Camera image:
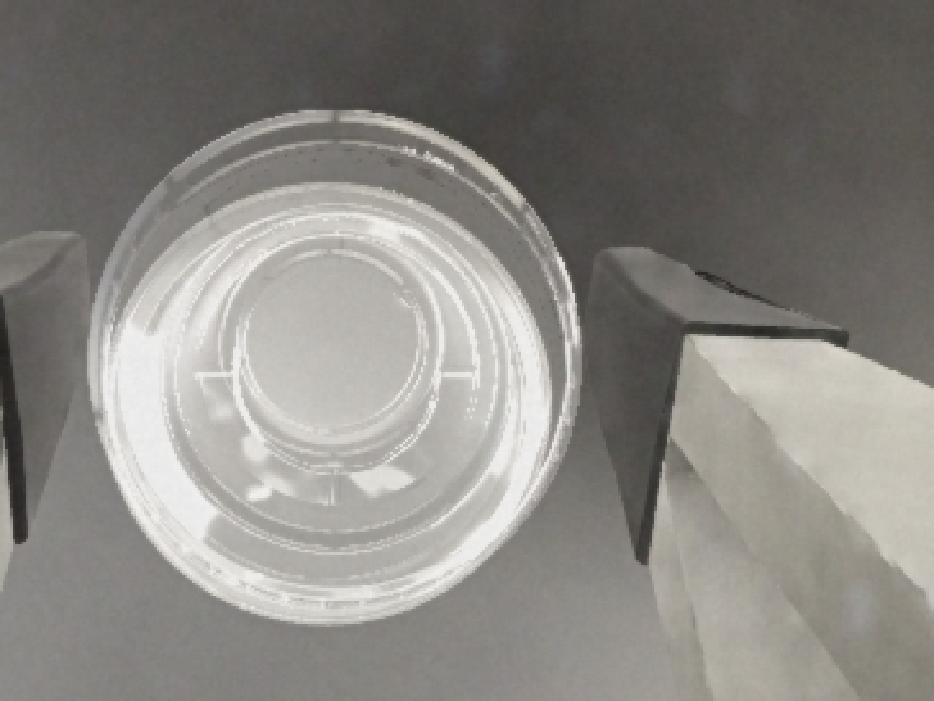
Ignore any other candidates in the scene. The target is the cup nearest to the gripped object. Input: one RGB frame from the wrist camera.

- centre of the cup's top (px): (327, 408)
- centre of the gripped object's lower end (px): (336, 361)
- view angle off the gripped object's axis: 10 degrees
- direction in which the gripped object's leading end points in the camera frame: [-0.03, -0.07, 1.00]

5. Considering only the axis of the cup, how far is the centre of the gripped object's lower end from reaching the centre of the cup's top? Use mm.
Can't tell exactly from nearly end-on: about 0 to 9 mm. A side view would settle it.
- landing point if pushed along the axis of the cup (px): (336, 355)
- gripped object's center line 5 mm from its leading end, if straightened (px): (335, 372)

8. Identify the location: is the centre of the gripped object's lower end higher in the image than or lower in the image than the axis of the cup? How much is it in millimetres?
5.2 mm higher

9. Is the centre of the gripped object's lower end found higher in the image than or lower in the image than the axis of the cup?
higher
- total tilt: 1 degree
